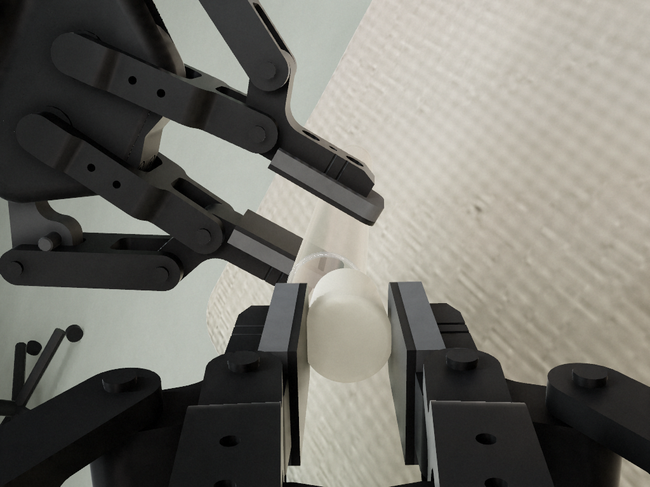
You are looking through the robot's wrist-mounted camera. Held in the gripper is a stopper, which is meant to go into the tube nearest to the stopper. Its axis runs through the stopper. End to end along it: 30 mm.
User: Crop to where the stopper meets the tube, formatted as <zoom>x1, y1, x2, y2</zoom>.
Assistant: <zoom>240, 220, 440, 420</zoom>
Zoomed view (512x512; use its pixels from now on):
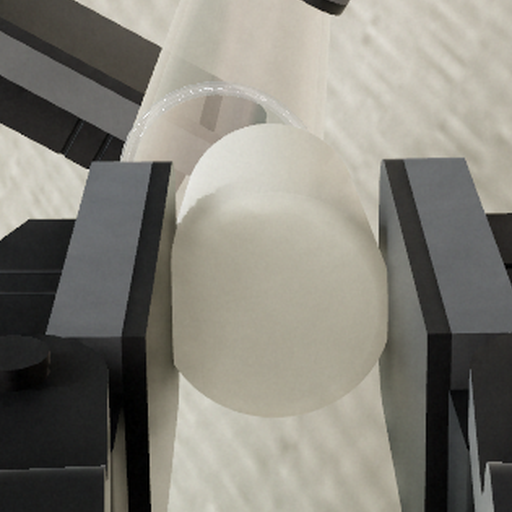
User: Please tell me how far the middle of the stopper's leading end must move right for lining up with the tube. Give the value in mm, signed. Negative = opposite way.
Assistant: -5.2
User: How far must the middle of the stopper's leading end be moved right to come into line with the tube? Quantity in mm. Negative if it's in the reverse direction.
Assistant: -5.2
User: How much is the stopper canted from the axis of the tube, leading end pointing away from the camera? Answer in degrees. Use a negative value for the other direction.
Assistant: +3
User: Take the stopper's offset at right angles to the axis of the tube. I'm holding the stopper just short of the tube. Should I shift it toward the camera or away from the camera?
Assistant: I should shift it away from the camera.
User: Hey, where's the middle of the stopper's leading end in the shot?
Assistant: (270, 202)
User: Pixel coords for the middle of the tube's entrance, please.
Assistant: (220, 181)
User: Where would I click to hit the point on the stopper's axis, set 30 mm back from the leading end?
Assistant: (274, 311)
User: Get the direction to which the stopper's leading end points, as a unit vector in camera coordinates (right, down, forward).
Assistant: [0.01, -0.22, 0.98]
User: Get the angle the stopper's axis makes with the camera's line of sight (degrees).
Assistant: 17°
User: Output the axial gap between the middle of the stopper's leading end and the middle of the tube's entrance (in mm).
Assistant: 7.0 mm
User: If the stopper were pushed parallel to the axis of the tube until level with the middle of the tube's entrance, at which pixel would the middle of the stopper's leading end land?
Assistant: (273, 179)
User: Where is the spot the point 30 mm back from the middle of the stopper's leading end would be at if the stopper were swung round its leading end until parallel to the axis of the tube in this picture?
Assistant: (253, 328)
